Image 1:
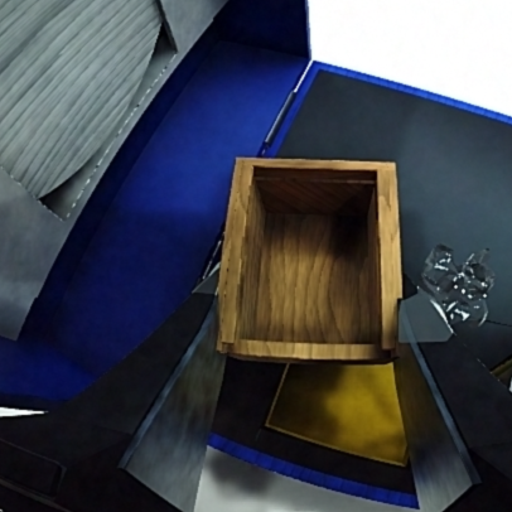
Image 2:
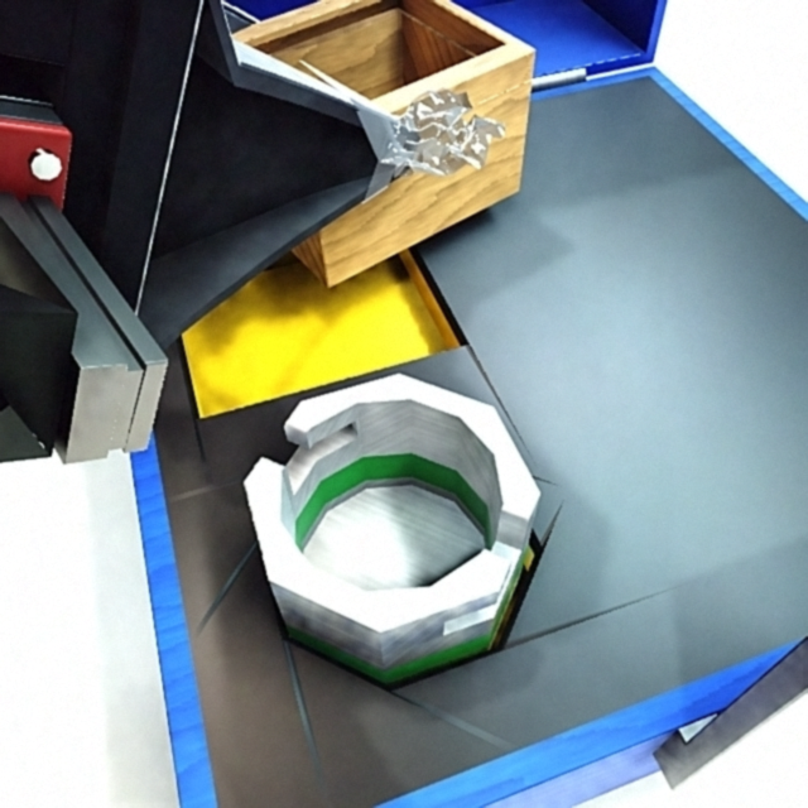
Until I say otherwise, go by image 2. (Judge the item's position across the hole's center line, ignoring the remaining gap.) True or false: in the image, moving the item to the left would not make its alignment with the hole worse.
True
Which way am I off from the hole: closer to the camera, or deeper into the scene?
Deeper into the scene.
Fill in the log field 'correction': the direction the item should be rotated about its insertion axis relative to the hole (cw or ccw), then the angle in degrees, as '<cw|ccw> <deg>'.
cw 17
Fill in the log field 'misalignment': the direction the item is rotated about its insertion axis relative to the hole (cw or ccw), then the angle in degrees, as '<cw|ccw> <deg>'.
ccw 17
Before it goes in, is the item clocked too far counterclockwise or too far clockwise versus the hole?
counterclockwise
